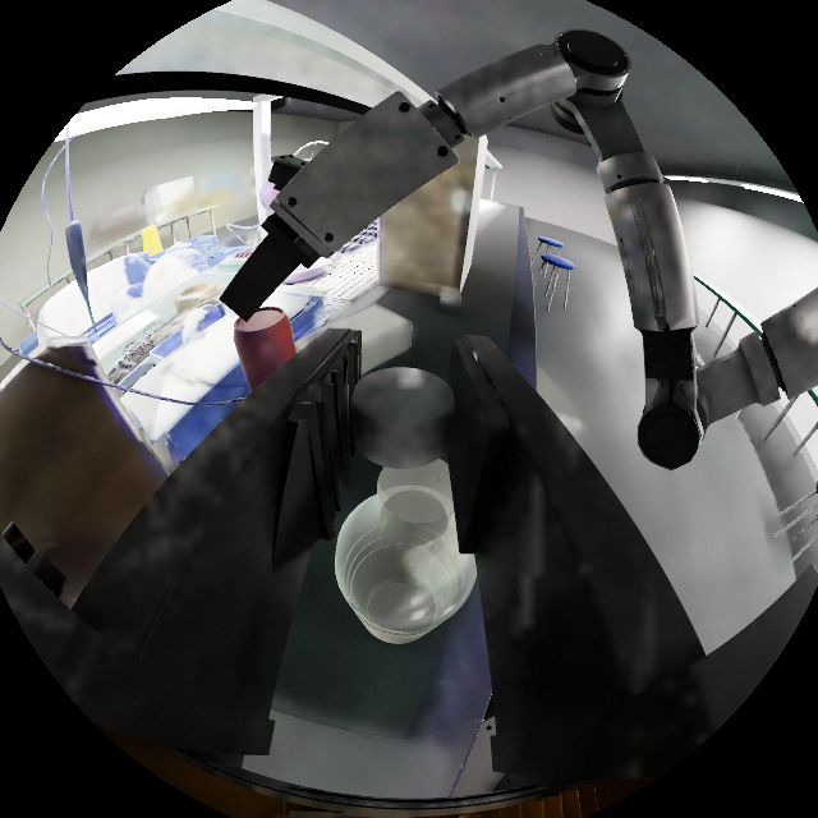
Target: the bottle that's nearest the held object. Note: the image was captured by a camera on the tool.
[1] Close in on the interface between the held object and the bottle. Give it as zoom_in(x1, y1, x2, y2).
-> zoom_in(350, 330, 560, 540)
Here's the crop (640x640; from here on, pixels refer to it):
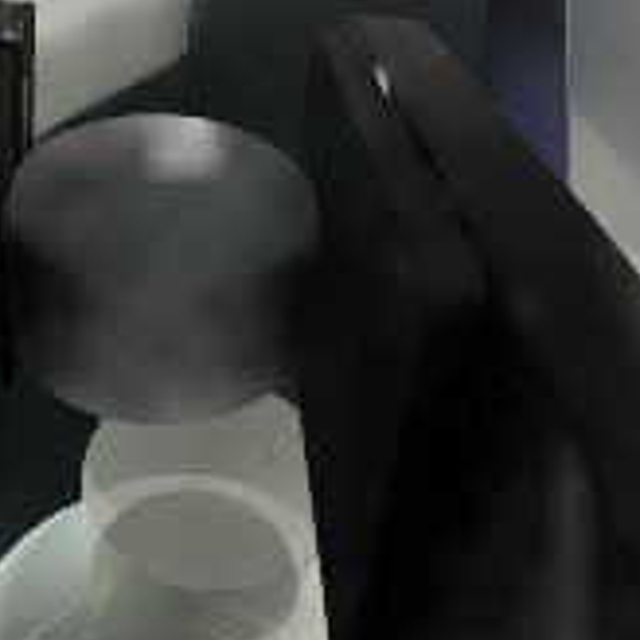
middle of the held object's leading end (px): (156, 325)
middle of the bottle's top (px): (210, 476)
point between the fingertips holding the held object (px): (165, 159)
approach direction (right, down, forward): [-0.06, 0.72, 0.69]
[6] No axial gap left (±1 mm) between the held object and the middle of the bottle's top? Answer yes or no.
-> no
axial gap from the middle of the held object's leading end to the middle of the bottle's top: 8.6 mm
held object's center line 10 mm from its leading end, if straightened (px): (161, 240)
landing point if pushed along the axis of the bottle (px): (152, 385)
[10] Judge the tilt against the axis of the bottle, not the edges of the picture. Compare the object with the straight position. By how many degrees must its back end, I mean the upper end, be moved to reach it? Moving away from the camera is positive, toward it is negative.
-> -7°
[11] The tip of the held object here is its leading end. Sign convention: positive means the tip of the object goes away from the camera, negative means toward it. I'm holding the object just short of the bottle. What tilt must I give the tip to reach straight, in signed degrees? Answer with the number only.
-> 7
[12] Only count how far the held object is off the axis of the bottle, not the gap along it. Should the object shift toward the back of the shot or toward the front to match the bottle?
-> Toward the front
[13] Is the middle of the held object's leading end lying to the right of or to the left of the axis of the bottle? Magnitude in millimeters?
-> 6.0 mm left
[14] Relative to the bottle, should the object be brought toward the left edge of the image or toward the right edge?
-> It should be brought toward the right edge.
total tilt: 8°
